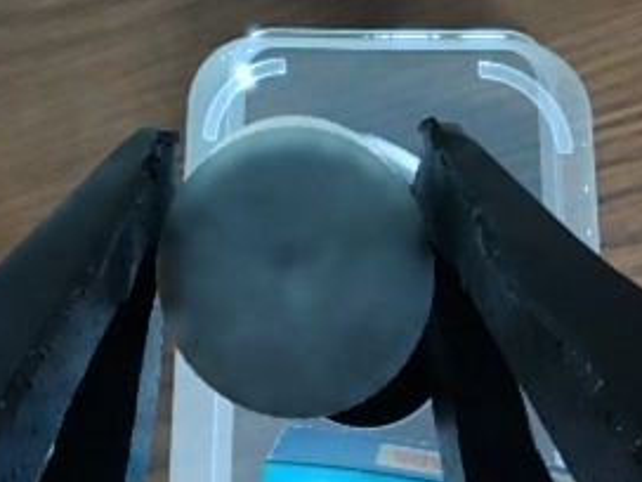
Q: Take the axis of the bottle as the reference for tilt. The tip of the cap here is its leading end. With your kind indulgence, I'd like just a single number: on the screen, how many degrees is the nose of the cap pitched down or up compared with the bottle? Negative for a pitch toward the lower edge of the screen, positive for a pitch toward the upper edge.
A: +2°

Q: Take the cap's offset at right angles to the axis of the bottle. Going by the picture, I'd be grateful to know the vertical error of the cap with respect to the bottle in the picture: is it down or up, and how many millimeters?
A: Up, 11.9 mm

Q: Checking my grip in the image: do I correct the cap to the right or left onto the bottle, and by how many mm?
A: Right, 7.1 mm

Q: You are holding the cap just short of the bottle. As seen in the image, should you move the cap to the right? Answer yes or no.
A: Yes

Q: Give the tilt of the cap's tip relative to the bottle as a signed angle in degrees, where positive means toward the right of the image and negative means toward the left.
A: -8°
